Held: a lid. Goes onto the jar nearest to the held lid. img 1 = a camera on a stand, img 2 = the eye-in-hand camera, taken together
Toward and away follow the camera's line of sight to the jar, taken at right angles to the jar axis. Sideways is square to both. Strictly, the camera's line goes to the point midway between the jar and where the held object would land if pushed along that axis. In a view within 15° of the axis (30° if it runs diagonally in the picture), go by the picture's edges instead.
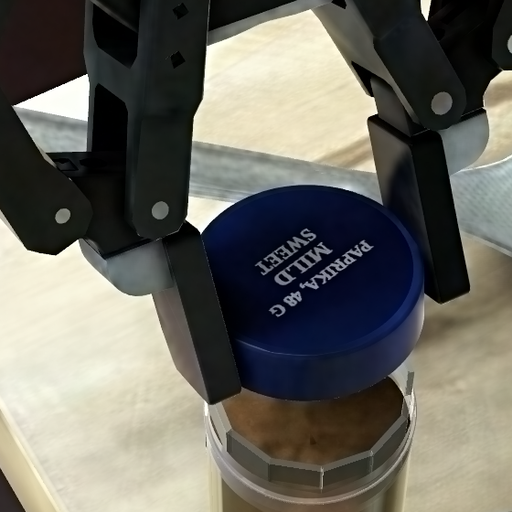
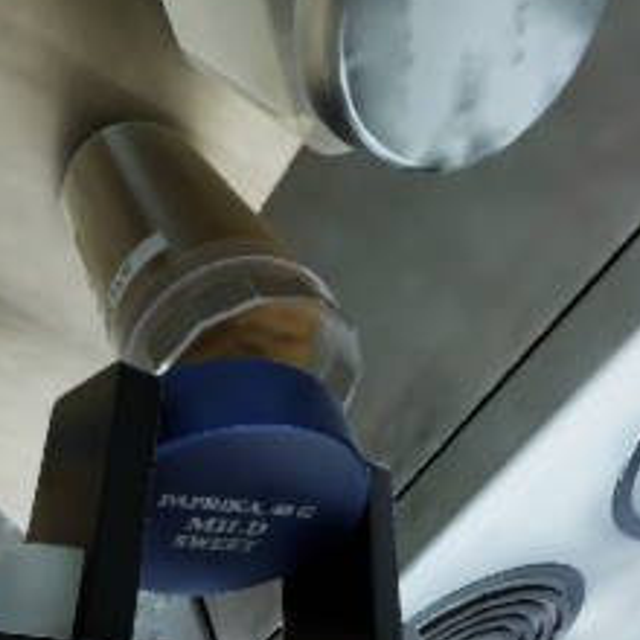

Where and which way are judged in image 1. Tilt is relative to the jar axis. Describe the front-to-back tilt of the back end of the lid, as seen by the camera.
Leaning away from the camera
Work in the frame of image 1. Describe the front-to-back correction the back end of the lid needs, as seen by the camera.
Leaning toward the camera
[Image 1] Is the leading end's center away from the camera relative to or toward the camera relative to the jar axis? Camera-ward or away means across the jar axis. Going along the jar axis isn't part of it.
away
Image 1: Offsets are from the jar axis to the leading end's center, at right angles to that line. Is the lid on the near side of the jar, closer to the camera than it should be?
No
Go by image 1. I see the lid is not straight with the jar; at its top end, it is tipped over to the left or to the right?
It is tipped to the left.
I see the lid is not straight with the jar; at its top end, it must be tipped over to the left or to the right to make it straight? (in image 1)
It must be tipped to the right.
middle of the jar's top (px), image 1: (312, 379)
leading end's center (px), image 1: (307, 310)
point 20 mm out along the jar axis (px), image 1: (315, 329)
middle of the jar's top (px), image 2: (258, 396)
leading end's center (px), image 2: (214, 459)
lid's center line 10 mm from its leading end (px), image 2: (225, 505)
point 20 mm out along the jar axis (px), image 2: (303, 471)
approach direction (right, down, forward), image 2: [-0.30, -0.58, 0.76]
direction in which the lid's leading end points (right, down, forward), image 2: [-0.17, -0.68, 0.72]
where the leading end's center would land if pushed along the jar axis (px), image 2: (202, 434)
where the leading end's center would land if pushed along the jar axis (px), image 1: (306, 327)
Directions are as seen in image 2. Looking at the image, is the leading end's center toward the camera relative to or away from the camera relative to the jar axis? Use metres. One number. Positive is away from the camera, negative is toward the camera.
0.002
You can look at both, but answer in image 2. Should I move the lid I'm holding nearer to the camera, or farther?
I should move it nearer.
